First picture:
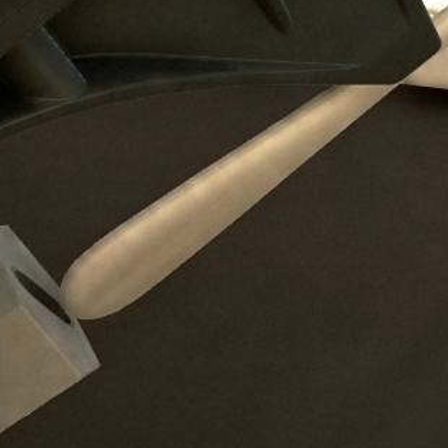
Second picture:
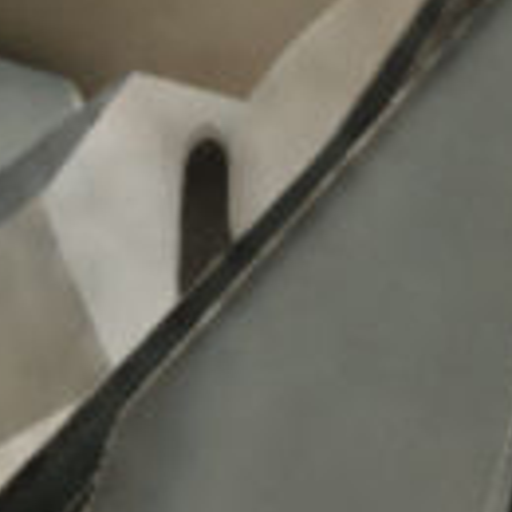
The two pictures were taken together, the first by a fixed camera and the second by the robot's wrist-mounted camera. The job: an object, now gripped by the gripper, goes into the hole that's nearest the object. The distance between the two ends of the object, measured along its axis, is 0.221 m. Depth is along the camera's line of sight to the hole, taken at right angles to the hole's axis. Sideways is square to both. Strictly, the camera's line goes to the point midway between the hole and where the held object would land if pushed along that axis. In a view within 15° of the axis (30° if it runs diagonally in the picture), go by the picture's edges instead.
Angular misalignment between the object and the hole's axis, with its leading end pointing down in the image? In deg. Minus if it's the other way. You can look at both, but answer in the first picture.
2.6
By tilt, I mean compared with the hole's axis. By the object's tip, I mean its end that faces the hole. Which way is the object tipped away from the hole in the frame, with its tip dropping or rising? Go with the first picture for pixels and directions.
dropping
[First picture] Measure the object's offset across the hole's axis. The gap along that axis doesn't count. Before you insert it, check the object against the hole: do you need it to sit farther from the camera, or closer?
Closer
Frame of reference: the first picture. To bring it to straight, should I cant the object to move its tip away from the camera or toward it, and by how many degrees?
Tip away from the camera, 7.9°
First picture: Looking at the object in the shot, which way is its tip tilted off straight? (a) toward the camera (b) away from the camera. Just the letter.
a
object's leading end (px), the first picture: (64, 309)
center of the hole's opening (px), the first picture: (43, 297)
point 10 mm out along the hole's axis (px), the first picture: (87, 268)
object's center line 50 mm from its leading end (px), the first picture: (277, 153)
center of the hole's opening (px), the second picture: (207, 236)
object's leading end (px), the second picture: (238, 203)
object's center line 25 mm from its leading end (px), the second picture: (348, 88)
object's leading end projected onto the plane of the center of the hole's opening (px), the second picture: (229, 209)
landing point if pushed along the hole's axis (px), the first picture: (57, 314)
